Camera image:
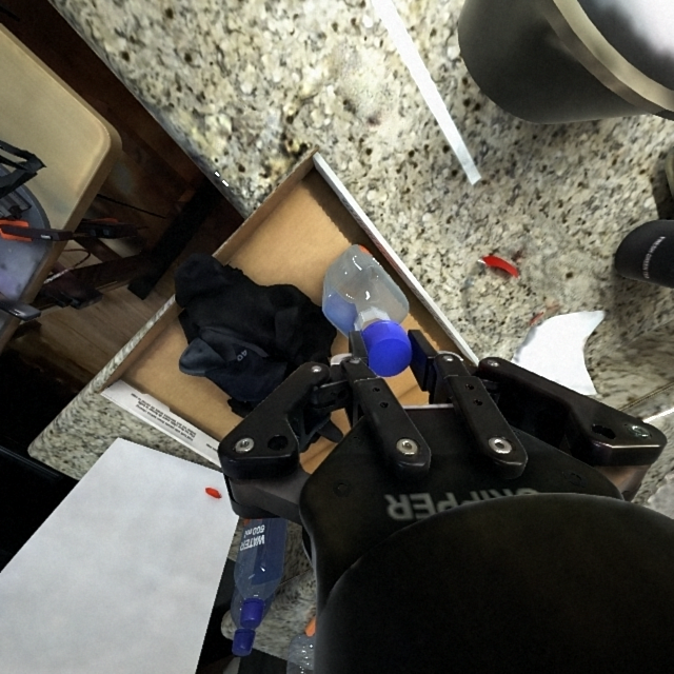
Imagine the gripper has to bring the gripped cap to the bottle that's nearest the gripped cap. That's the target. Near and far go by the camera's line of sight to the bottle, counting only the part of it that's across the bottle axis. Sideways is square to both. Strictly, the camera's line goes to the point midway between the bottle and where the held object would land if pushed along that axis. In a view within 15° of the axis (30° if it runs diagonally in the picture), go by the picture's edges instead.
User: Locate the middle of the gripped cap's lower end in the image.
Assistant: (382, 342)
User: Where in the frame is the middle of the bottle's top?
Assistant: (375, 333)
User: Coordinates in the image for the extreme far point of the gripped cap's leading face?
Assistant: (390, 362)
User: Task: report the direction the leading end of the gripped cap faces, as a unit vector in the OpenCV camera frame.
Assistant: [-0.04, -0.40, 0.91]
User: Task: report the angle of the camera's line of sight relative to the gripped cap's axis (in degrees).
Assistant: 27.5 degrees
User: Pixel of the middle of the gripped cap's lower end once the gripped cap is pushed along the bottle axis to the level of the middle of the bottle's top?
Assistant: (379, 335)
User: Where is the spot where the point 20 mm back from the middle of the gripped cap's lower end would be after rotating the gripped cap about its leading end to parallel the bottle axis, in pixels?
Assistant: (388, 357)
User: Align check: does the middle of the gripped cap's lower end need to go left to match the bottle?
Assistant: Yes
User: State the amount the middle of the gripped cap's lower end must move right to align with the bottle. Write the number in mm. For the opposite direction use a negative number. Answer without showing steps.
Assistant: -1.9
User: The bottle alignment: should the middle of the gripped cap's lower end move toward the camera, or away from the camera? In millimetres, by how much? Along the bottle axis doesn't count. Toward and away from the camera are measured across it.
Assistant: Toward, 2.5 mm
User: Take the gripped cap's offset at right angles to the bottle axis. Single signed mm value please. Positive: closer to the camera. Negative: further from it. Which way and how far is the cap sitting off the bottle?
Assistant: -2.5
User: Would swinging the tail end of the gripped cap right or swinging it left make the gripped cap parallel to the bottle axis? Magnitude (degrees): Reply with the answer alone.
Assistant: Left, 1.1 degrees
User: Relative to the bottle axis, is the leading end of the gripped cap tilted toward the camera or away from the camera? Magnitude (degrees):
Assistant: Away, 1.1 degrees
